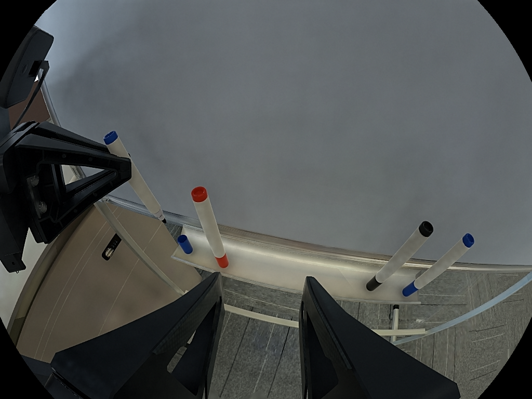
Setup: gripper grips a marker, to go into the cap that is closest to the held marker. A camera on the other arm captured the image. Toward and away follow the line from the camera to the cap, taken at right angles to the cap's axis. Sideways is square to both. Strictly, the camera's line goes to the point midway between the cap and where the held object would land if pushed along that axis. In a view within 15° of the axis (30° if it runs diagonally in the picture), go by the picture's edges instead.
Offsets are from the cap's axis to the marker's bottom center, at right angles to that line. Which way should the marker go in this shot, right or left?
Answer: It should go right.

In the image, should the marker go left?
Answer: No

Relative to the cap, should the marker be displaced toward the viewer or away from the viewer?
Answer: Toward the viewer

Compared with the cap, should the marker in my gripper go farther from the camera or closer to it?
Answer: It should go closer to the camera.
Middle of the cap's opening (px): (182, 238)
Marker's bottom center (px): (165, 223)
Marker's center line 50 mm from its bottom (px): (138, 184)
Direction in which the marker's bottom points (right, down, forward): [0.11, 0.67, 0.74]
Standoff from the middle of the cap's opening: 2.27 cm
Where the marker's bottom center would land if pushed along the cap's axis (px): (174, 236)
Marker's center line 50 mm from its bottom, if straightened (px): (143, 182)
